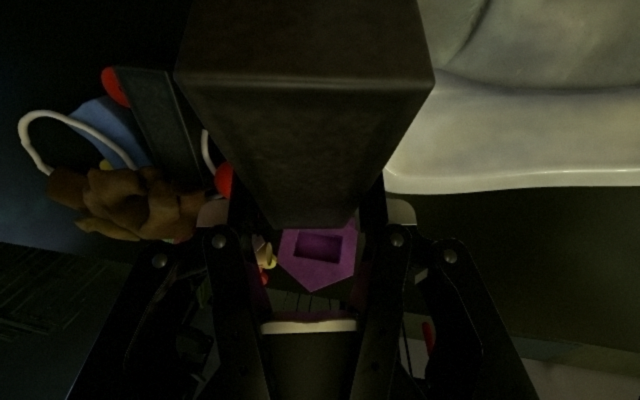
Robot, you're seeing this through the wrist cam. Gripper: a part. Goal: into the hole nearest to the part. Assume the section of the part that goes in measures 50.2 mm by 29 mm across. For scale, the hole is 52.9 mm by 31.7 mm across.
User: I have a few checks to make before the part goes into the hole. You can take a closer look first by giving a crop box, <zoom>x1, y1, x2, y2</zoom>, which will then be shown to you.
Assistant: <zoom>180, 0, 520, 340</zoom>
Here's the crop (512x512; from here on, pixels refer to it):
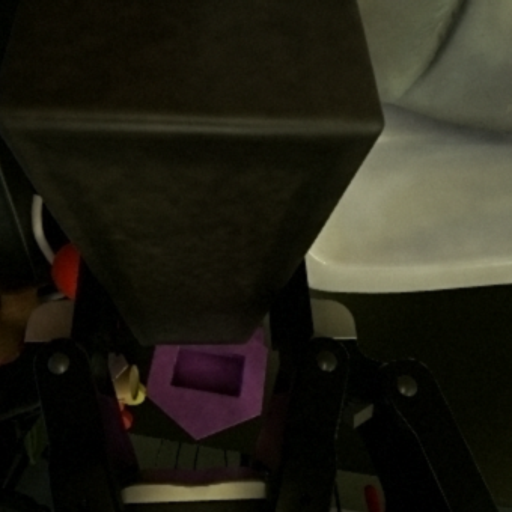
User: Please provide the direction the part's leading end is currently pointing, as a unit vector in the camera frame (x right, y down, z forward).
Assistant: [-0.04, 0.34, 0.94]
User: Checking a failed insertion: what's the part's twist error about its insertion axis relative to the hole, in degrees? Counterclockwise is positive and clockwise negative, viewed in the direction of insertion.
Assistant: 10°
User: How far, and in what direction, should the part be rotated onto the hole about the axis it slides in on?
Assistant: 10 degrees clockwise
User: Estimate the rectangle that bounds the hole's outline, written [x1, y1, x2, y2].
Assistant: [169, 343, 245, 397]
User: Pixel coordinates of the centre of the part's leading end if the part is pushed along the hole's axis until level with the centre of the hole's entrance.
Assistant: (194, 359)
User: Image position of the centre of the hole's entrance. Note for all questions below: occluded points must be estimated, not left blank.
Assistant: (208, 370)
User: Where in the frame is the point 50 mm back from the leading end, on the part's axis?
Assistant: (194, 271)
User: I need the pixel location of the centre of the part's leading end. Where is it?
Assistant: (194, 316)
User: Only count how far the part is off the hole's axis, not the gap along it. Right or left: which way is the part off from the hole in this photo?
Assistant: It's off to the left.
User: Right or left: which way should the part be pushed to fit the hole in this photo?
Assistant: It should be pushed to the right.
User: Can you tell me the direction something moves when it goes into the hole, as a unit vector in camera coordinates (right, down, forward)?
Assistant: [-0.05, 0.36, 0.93]
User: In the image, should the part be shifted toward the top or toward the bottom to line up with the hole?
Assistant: Toward the bottom
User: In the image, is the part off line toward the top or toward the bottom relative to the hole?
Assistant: Toward the top
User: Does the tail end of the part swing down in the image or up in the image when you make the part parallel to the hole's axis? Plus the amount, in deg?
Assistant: up, 1°
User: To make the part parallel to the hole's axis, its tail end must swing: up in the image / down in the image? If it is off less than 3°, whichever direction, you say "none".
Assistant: none
